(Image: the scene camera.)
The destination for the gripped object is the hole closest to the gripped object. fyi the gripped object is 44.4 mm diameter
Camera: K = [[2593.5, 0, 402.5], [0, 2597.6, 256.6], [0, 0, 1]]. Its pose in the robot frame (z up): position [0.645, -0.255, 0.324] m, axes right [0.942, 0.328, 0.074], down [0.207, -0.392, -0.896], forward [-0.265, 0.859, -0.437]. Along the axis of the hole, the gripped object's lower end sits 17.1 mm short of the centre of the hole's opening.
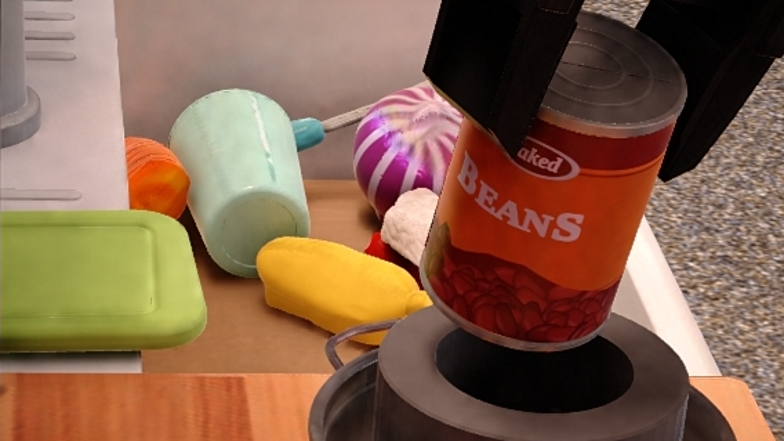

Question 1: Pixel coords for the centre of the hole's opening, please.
(534, 363)

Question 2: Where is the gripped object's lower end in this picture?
(514, 288)

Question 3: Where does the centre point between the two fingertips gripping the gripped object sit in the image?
(563, 127)

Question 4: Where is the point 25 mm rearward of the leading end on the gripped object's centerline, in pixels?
(542, 200)

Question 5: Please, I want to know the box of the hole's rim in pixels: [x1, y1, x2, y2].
[434, 317, 634, 413]

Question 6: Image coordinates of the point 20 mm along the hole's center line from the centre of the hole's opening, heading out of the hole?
(542, 284)

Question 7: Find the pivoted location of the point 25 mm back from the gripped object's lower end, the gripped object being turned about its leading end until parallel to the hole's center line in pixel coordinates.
(525, 186)

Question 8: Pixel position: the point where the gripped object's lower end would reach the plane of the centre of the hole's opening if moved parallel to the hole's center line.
(507, 355)

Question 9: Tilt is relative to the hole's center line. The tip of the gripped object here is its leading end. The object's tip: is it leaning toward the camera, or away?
away

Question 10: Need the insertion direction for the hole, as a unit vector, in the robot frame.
[0.00, 0.00, -1.00]

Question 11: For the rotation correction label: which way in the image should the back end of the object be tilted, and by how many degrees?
Left, 10°

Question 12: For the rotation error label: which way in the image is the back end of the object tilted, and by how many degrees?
Right, 10°

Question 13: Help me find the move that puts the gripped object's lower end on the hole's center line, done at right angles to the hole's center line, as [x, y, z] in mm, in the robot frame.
[6.7, -1.2, 0.0]

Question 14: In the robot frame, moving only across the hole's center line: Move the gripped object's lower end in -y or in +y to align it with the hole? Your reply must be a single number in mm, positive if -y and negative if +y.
1.2

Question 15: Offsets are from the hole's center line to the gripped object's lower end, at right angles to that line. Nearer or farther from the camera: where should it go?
nearer

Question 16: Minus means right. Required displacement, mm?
-6.2 mm
